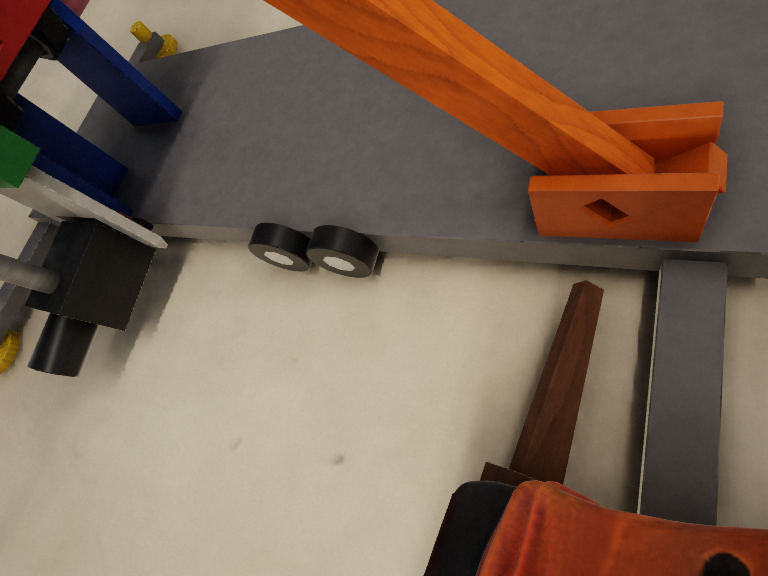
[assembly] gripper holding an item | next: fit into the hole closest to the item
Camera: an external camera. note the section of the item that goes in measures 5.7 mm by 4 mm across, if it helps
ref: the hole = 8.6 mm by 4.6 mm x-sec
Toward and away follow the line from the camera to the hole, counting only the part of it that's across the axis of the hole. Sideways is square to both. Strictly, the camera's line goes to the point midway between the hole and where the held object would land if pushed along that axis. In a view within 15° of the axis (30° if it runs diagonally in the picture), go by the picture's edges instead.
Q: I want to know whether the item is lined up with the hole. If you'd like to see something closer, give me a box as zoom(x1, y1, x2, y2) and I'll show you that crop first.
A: zoom(440, 150, 760, 470)
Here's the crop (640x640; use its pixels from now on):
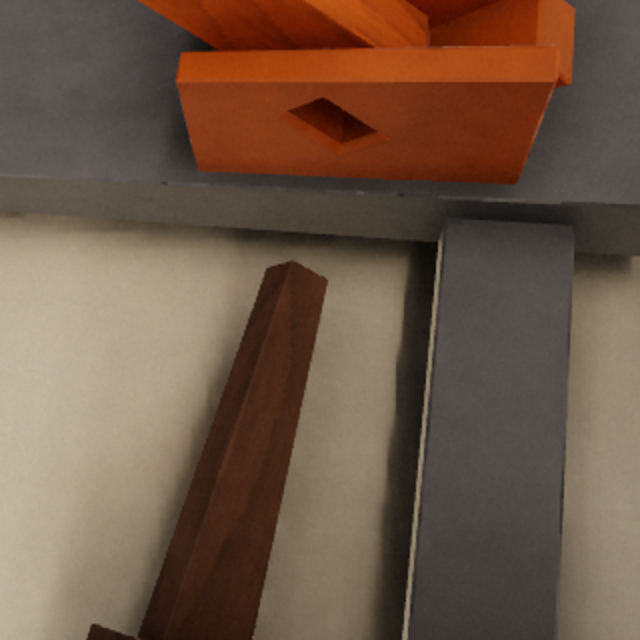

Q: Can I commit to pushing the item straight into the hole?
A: No. Swing the item's rear end 7° right and 4° away from the camera, pivoting on its leading end. Roll it 9° clockwise, as seen from its rear end. Move the item 1.5 mm right and 1.6 mm toward the camera. Then push it straight in.
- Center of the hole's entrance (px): [330, 126]
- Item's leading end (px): [297, 272]
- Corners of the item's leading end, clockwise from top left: [265, 265], [292, 257], [331, 279], [302, 286]
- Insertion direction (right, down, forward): [0.25, -0.93, 0.28]
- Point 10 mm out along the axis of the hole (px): [320, 211]
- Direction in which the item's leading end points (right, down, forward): [0.38, -0.88, 0.30]
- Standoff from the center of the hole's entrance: 16.3 mm
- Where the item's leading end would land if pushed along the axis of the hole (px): [314, 133]
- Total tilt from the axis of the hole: 8°
